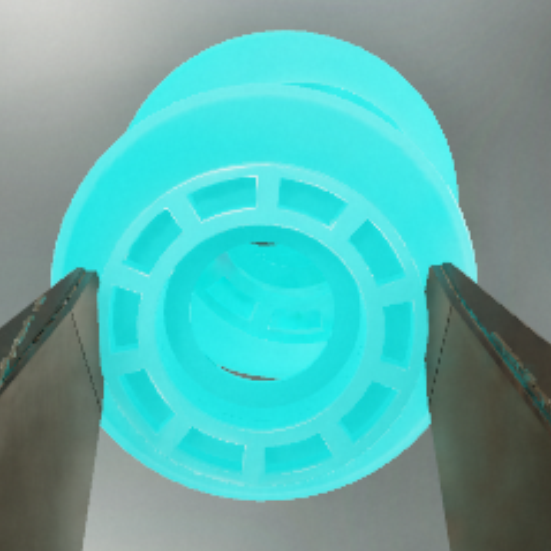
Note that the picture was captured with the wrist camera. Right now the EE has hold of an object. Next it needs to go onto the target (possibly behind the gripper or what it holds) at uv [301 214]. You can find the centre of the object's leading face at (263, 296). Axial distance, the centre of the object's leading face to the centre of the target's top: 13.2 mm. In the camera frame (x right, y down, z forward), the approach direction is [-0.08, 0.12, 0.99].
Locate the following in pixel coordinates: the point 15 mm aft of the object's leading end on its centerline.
(262, 314)
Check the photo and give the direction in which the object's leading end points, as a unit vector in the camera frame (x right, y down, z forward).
[0.02, 0.09, 1.00]
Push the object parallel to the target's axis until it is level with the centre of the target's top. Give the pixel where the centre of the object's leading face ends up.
(257, 285)
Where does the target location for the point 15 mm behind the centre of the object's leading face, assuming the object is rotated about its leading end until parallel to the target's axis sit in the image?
(272, 311)
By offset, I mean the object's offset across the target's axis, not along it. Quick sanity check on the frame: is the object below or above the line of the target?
Below
